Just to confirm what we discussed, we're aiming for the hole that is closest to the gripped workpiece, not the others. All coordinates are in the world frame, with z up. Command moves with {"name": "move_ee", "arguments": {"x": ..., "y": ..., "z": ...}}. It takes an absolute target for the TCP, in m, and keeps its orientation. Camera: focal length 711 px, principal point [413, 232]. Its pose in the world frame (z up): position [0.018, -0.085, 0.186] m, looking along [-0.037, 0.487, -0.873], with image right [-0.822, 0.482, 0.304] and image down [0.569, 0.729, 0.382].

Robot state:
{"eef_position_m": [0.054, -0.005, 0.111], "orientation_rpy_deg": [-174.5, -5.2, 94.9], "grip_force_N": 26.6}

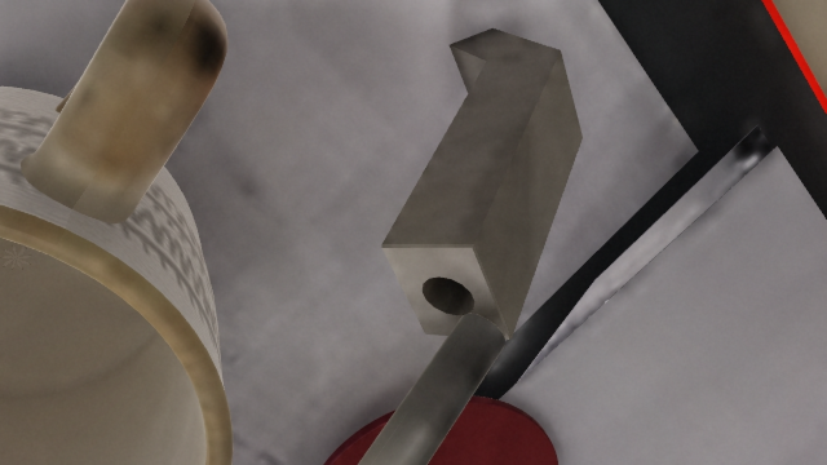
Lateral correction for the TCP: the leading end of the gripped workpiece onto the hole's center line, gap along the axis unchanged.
{"name": "move_ee", "arguments": {"x": 0.058, "y": -0.011, "z": 0.107}}
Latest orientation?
[-174.5, -5.2, 94.9]
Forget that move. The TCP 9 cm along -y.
{"name": "move_ee", "arguments": {"x": 0.054, "y": -0.095, "z": 0.111}}
